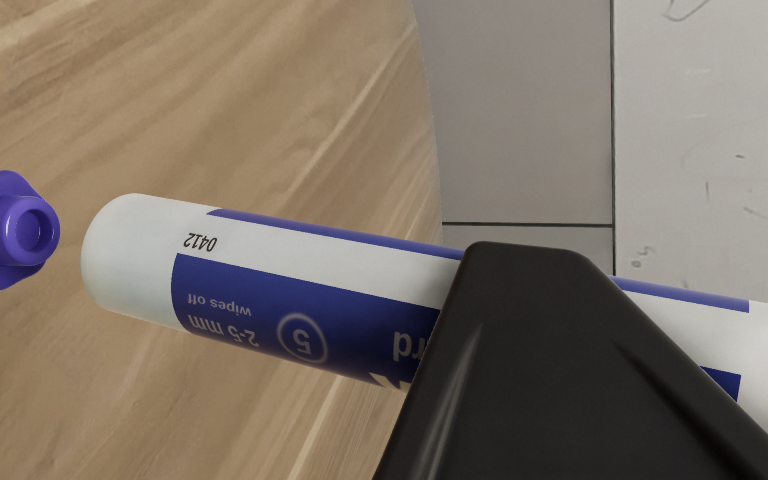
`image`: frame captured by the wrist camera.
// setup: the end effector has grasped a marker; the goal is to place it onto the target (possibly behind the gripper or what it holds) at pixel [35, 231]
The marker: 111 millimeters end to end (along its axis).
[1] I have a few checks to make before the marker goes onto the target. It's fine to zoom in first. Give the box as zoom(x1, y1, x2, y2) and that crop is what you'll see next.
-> zoom(0, 20, 460, 480)
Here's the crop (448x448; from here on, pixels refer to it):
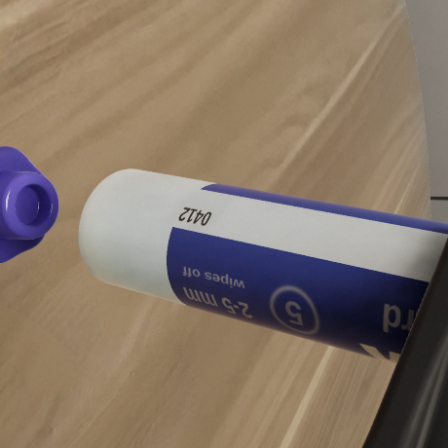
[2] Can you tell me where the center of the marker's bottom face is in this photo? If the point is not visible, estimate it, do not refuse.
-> [125, 226]
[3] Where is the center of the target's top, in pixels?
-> [34, 205]
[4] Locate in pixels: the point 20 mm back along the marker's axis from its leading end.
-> [232, 250]
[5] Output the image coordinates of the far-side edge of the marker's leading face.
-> [166, 227]
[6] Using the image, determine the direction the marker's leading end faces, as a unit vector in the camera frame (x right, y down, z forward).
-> [-0.89, -0.16, 0.42]
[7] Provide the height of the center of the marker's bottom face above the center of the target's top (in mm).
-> 18.8
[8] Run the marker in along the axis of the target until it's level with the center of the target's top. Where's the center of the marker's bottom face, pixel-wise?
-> [32, 223]
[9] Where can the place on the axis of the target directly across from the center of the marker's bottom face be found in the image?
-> [127, 207]
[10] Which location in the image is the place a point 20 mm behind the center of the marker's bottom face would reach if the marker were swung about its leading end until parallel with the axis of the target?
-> [239, 230]
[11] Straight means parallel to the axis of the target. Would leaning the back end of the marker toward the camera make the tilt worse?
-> Yes
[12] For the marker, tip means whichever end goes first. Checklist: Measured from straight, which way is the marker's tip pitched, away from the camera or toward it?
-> The tip is pitched 3.5° away from the camera.
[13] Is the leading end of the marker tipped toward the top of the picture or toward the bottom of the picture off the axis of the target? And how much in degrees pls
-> 7.9° up
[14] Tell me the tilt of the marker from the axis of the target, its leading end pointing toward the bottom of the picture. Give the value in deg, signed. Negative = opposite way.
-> -7.9
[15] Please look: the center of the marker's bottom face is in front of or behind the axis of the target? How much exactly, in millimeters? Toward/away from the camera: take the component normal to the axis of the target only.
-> 0.3 mm in front
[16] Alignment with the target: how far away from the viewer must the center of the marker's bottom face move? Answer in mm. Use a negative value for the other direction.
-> +0.3
